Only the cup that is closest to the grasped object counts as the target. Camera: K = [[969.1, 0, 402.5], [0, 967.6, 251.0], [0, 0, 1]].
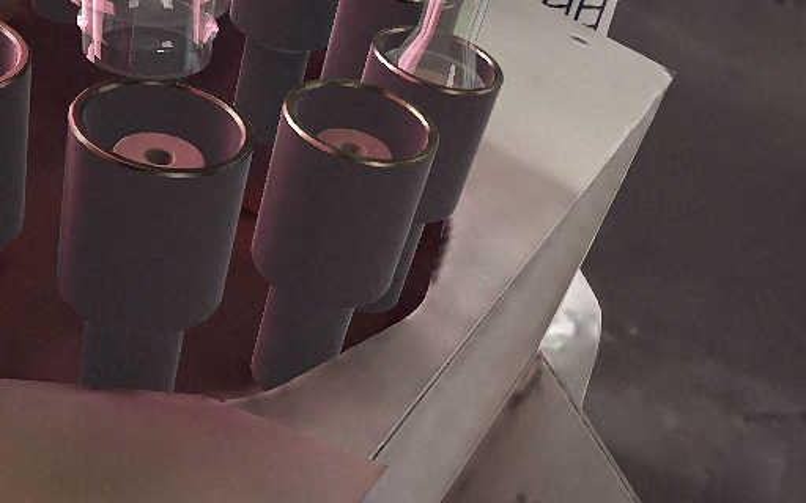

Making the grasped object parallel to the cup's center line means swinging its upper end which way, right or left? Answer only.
right
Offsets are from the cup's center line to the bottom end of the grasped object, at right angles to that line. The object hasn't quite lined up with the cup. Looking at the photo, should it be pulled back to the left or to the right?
It should be pulled back to the right.
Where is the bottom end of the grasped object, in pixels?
x=148, y=50
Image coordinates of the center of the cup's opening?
x=164, y=121
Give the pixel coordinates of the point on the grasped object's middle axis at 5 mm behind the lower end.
x=148, y=27
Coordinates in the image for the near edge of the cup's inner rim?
x=159, y=165
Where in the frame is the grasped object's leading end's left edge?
x=82, y=43
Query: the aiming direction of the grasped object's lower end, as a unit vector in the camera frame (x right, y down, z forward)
[-0.18, 0.79, 0.58]
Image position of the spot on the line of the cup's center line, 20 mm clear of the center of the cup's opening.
x=177, y=37
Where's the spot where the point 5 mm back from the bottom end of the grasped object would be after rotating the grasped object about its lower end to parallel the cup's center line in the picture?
x=150, y=27
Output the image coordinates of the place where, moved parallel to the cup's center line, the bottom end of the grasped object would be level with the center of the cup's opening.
x=139, y=119
